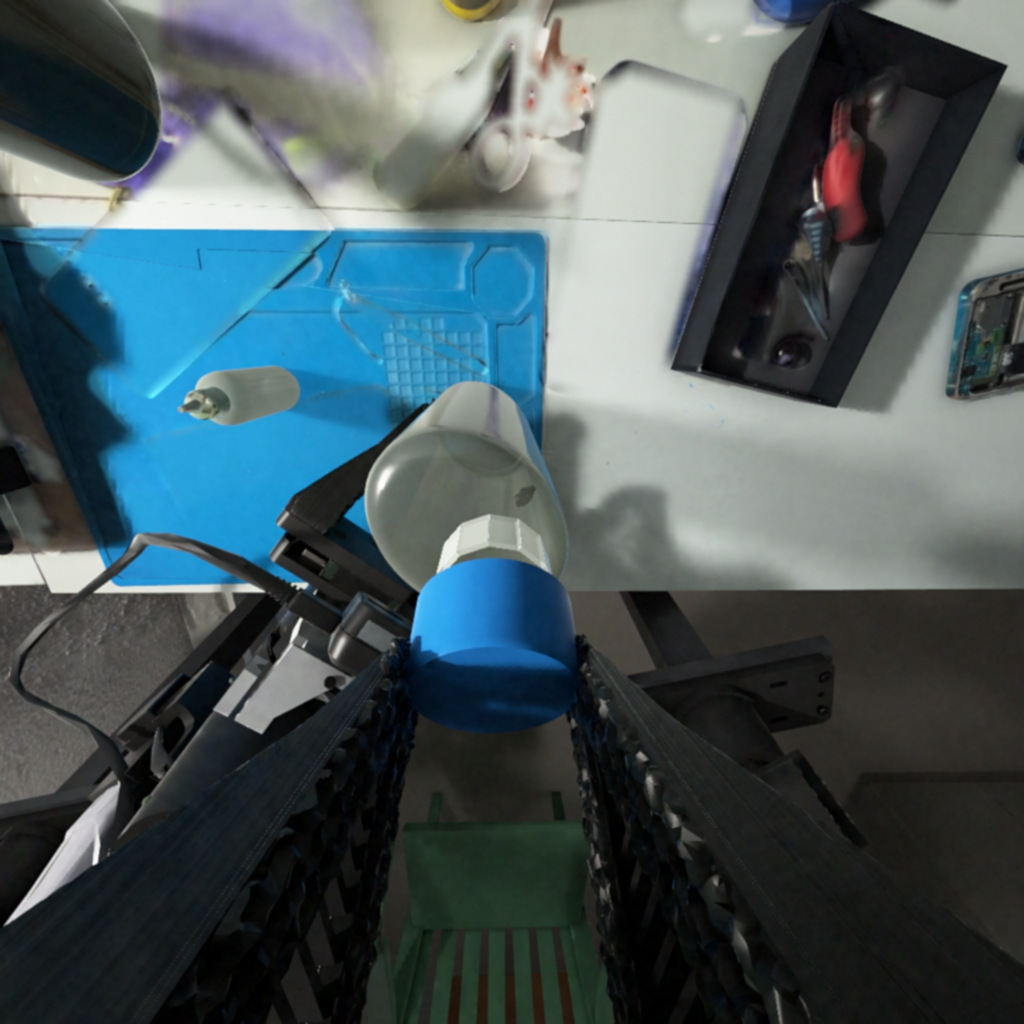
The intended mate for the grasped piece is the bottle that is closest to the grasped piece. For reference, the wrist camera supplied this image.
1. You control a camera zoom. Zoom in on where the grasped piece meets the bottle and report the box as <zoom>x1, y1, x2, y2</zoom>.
<zoom>410, 510, 640, 740</zoom>
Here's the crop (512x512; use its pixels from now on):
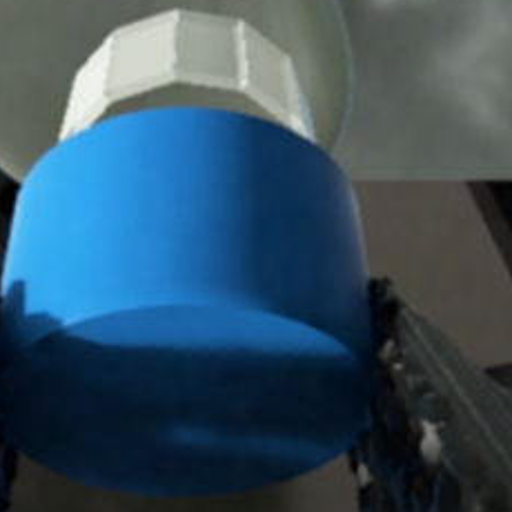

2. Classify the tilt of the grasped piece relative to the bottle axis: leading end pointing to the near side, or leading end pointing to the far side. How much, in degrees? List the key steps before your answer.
If it were straight, the grasped piece would be seen about 36° from end-on
It's seen about 53° from end-on
Its back end leans 53 - 36 = 17° to the far side, so its leading end points to the near side
Final answer: 17° to the near side

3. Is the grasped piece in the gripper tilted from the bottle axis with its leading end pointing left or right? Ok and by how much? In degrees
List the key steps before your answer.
Leading end at (188, 226)
20 mm back along its center line: (186, 397)
If it were straight, that would be at (186, 356)
The difference has a component of 0.8 px right
At about 10.64 px/mm, that's 0.8 / 10.64 = 0.1 mm
Its back end leans asin(0.1 / 20) = 0° that way
Final answer: 0°

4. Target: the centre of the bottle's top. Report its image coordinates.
(187, 193)

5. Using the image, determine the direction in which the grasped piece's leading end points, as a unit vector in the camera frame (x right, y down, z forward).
[-0.03, -0.64, 0.77]

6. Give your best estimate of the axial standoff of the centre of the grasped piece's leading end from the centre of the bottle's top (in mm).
6.6

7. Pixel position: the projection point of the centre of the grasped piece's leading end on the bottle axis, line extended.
(186, 226)

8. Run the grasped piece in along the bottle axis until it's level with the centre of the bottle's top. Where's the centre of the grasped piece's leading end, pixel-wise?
(188, 193)
